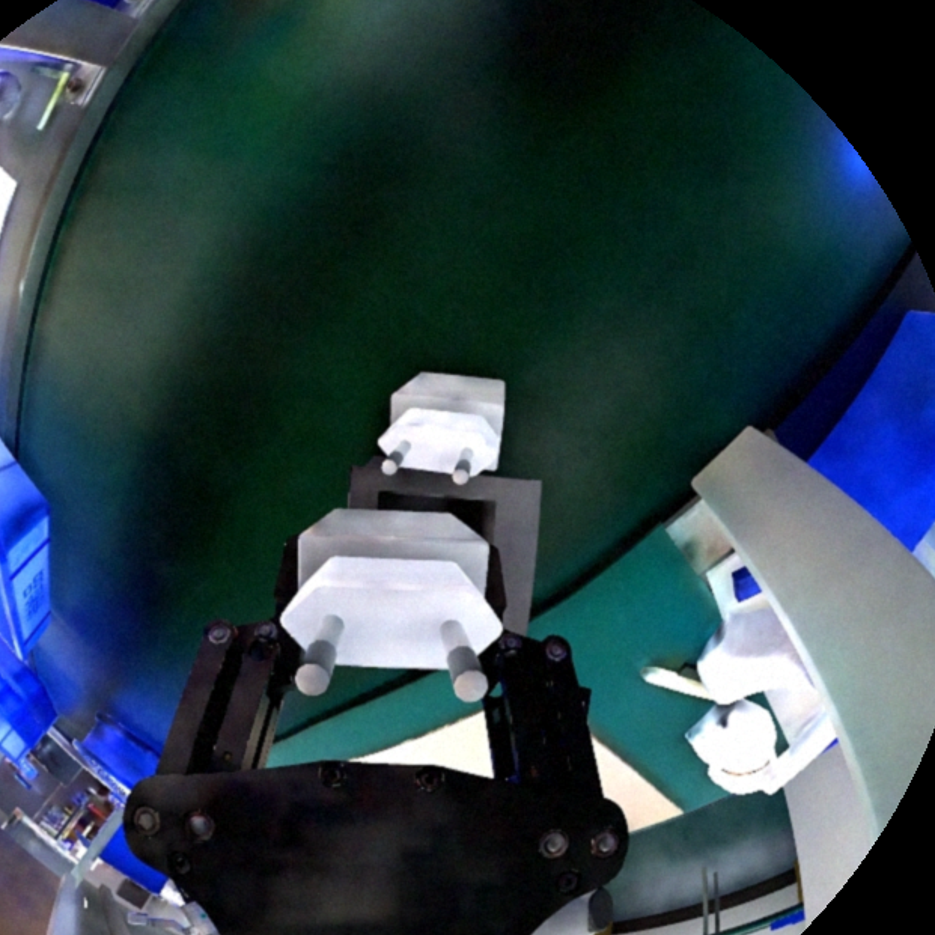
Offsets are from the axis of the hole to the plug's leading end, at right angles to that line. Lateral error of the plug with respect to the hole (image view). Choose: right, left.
Left

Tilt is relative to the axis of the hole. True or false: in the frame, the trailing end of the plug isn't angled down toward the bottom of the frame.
False

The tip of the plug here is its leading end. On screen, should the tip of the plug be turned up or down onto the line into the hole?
down

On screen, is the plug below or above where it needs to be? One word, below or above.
below

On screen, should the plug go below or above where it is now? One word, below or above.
above

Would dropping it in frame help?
No

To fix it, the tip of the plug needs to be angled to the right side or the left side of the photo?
It needs to be angled to the left side.

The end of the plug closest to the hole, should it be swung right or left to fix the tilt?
It should be swung left.

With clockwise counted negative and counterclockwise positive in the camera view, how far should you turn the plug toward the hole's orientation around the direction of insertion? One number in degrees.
-2°
